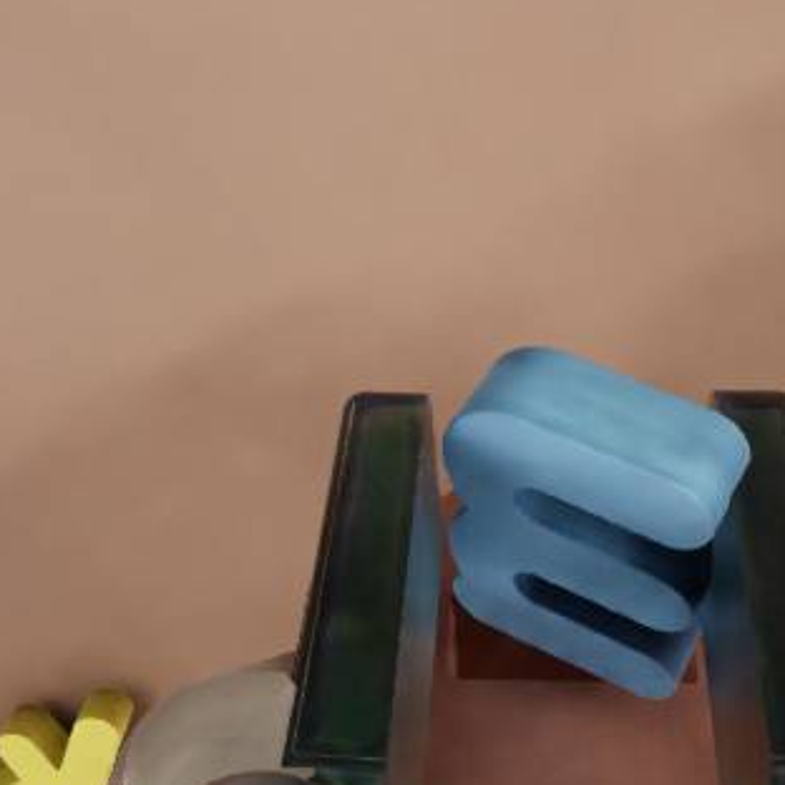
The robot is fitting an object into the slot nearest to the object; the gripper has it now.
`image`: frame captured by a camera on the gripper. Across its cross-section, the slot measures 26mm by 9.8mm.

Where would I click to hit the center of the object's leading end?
[573, 626]
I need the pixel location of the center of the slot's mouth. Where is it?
[571, 637]
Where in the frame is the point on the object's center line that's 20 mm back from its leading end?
[584, 521]
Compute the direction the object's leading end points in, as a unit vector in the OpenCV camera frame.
[-0.01, 0.61, 0.79]
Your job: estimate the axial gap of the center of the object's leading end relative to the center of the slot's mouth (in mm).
3.8
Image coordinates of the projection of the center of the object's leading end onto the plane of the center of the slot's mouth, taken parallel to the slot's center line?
[571, 643]
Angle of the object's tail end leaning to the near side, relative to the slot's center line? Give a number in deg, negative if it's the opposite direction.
-1
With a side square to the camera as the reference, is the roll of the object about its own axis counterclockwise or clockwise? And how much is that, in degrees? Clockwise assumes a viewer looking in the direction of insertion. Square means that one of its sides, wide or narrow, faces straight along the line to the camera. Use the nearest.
20° clockwise
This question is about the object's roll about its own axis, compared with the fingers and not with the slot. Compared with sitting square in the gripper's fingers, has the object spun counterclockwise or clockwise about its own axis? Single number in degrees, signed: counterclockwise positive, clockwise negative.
-27
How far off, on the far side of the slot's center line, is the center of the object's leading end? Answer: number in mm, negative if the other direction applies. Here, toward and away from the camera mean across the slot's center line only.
-0.6
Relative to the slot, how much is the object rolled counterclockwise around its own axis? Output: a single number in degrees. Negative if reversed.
-27
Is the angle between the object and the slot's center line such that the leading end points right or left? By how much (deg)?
0°
